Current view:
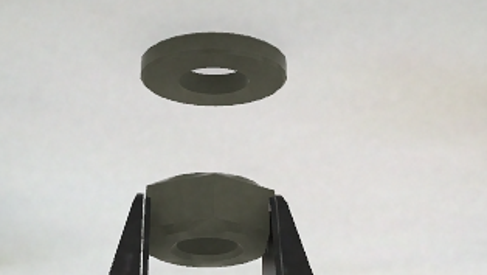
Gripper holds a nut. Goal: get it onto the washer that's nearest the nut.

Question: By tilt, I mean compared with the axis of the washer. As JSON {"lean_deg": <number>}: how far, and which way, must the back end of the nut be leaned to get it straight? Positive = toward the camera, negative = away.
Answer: {"lean_deg": -5}
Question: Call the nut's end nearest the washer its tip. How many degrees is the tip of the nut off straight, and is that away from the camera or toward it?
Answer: 5°, away from the camera
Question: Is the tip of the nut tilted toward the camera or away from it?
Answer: away
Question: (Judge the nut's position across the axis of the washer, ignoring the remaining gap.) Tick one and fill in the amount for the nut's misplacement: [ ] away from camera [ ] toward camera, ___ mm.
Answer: Toward camera, 1.6 mm
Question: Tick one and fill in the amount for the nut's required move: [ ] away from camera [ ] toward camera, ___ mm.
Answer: Away from camera, 1.6 mm
